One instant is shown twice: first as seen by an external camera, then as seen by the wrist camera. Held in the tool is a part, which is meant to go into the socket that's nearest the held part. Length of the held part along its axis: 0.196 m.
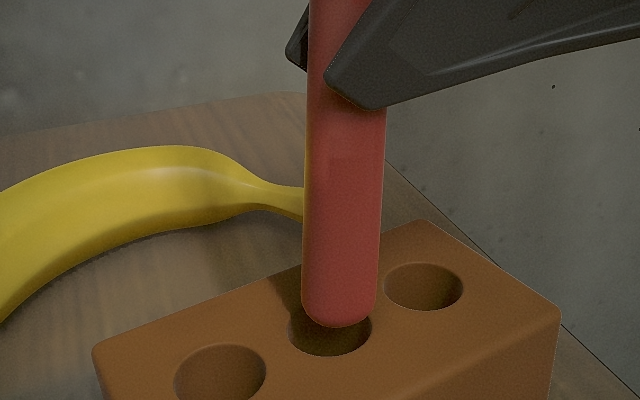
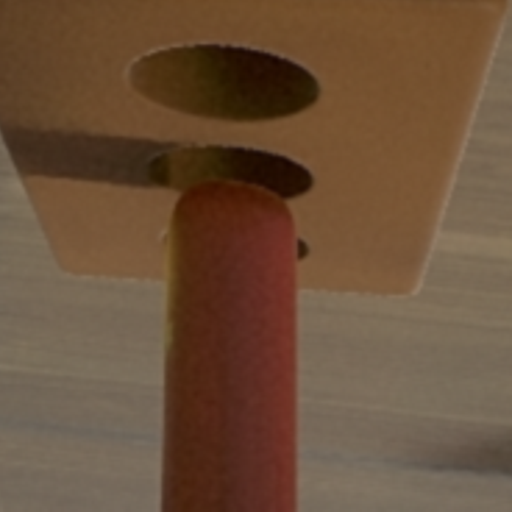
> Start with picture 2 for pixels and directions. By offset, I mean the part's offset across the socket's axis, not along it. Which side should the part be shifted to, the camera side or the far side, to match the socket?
The far side, 2 mm.

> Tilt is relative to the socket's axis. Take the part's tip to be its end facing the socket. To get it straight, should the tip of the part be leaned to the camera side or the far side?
Lean it 3° to the camera side.

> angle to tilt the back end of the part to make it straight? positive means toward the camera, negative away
-3°

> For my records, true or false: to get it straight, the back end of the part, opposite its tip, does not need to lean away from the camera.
False
